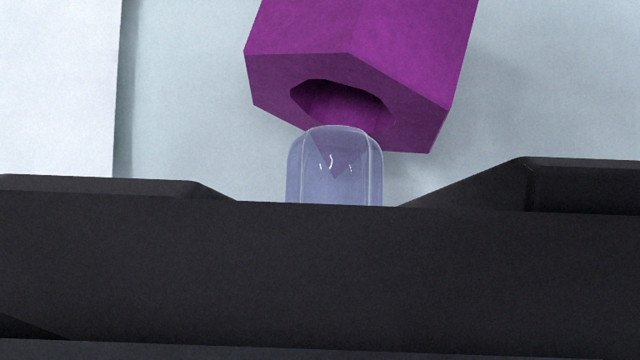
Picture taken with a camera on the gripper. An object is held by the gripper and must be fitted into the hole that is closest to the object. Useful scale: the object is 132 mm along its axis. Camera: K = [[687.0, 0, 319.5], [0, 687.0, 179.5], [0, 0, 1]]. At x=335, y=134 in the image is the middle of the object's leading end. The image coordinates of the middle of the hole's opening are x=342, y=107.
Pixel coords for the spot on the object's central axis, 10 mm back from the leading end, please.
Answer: x=334, y=181
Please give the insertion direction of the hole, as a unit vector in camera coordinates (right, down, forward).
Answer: [0.28, -0.91, 0.30]
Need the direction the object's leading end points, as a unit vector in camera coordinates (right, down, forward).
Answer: [0.03, -0.94, 0.34]
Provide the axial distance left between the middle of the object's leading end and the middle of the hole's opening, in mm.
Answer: 3.0 mm
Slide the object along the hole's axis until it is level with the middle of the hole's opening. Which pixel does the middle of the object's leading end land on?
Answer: x=339, y=120
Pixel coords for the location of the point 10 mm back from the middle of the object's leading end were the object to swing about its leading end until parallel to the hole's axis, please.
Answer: x=321, y=180
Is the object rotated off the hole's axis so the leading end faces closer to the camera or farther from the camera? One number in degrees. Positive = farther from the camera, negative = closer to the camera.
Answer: 3
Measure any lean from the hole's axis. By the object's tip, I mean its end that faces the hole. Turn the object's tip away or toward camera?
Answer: toward
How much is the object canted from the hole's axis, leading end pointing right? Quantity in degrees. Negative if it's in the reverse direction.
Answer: -14
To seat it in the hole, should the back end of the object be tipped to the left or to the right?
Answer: left
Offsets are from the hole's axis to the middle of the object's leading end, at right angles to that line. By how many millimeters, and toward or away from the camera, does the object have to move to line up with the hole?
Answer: 6.4 mm toward the camera.
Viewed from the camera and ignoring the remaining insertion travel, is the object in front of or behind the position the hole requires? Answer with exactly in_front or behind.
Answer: behind
